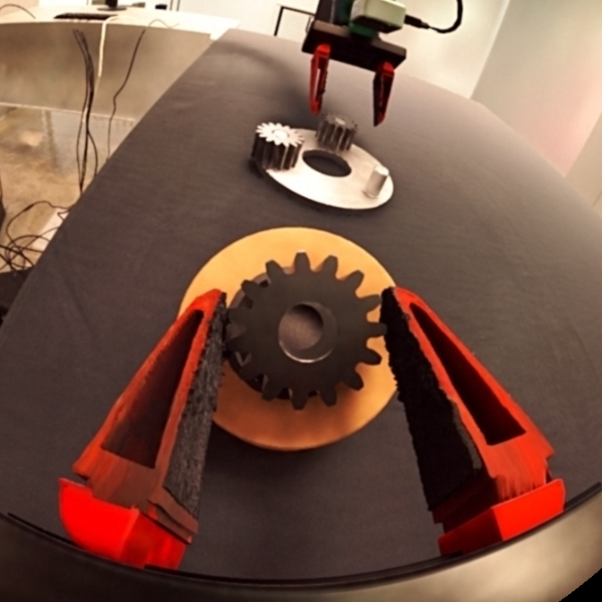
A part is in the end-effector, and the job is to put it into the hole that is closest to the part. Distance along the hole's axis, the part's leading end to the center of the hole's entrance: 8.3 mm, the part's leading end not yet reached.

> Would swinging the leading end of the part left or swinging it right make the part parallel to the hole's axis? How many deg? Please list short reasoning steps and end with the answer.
Leading end at [300, 326]
20 mm back along its center line: [306, 330]
If it were straight, that would be at [300, 308]
The difference has a component of 5.3 px right
At about 3.73 px/mm, that's 5.3 / 3.73 = 1.4 mm
Its back end leans asin(1.4 / 20) = 4° that way, so its leading end points left
=> Right, 4 degrees
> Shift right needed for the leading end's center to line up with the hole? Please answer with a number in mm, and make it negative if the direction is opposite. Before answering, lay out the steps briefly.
Leading end at [300, 326], hole at [291, 329]
Gap along the axis ≈ 8.3 mm
Pushed straight in, it lands at [300, 332]
Its miss has a component of 8.4 px right
Scale that way ≈ 2.88 px/mm
Offset = 8.4 / 2.88 = 2.9 mm
=> -2.9
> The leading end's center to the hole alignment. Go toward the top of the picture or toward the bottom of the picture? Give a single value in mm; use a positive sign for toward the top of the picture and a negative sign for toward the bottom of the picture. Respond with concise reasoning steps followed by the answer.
Leading end at [300, 326], hole at [291, 329]
Gap along the axis ≈ 8.3 mm
Pushed straight in, it lands at [300, 332]
Its miss has a component of 2.7 px toward the bottom of the picture
Scale that way ≈ 2.73 px/mm
Offset = 2.7 / 2.73 = 1.0 mm
=> +1.0
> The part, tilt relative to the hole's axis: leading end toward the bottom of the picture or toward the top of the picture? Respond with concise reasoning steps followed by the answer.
Leading end at [300, 326]
20 mm back along its center line: [306, 330]
If it were straight, that would be at [300, 308]
The difference has a component of 21.4 px toward the bottom of the picture
At about 3.52 px/mm, that's 21.4 / 3.52 = 6.1 mm
Its back end leans asin(6.1 / 20) = 18° that way, so its leading end points toward the top of the picture
=> Up
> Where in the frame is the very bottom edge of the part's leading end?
[299, 389]
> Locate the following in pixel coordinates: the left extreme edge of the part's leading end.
[234, 327]
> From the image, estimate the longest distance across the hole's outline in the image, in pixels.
122 px
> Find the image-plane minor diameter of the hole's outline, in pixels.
115 px
